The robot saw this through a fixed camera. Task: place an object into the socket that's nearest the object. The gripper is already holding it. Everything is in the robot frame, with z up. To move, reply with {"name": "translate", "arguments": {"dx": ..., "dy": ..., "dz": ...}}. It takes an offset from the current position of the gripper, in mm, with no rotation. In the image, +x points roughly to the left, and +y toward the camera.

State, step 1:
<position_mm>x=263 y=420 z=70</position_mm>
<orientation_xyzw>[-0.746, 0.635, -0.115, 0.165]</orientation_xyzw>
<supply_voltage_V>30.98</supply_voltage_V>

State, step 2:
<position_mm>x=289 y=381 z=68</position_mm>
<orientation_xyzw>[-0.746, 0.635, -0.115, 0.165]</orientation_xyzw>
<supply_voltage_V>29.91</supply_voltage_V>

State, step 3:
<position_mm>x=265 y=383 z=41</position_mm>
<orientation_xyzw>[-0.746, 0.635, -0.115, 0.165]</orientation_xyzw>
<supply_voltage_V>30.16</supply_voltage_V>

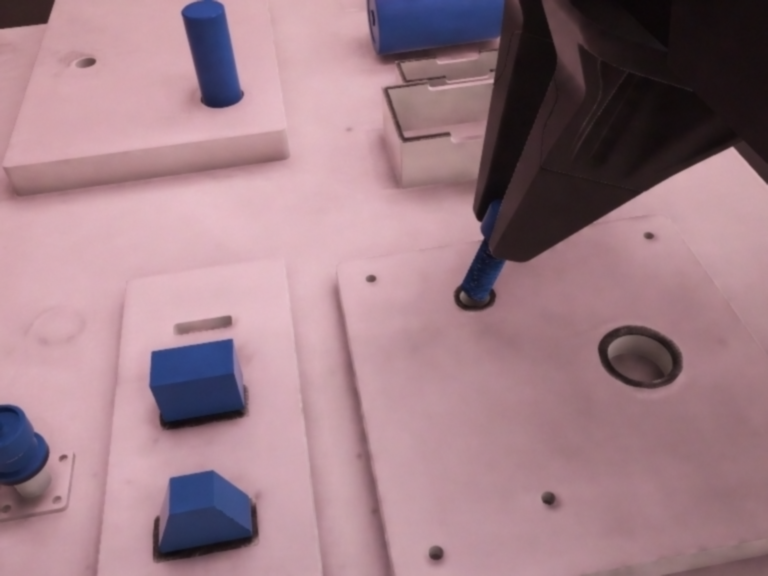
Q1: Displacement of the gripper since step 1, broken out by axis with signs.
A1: x=2 y=-37 z=-29
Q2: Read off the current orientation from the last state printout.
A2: [-0.746, 0.635, -0.115, 0.165]
